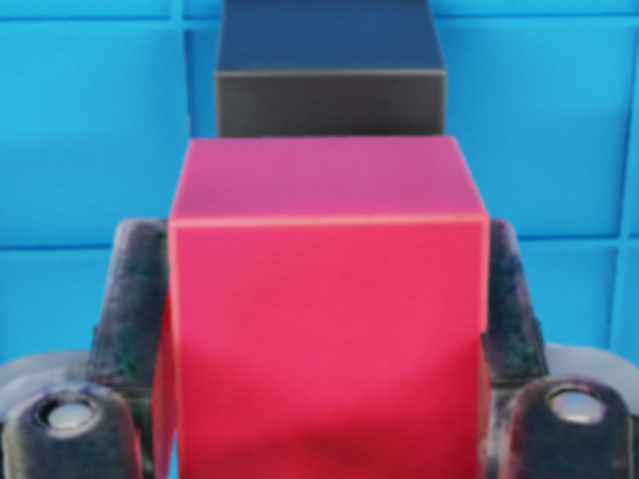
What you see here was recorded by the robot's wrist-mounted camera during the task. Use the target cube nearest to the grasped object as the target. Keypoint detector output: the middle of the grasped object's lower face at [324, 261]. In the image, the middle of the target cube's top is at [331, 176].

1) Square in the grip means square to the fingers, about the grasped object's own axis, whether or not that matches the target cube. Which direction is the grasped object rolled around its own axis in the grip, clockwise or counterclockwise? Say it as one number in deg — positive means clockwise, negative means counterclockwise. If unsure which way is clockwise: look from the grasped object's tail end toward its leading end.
0
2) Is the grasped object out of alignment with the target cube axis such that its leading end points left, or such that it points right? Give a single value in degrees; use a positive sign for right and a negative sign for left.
-1
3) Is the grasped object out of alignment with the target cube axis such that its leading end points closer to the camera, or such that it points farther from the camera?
Farther
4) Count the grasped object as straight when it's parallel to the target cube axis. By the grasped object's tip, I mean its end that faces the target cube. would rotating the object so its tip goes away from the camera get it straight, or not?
no
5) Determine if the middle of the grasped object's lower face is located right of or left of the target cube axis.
Left
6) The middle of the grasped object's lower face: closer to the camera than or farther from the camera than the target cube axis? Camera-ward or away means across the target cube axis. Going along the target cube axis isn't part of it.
Closer
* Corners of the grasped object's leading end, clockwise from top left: [189, 137], [455, 134], [450, 377], [198, 383]
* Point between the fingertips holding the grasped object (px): [327, 291]
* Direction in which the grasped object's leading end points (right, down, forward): [-0.09, -0.28, 0.96]
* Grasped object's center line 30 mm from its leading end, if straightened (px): [329, 390]
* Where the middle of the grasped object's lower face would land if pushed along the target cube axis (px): [320, 165]
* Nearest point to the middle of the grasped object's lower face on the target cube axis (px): [337, 273]
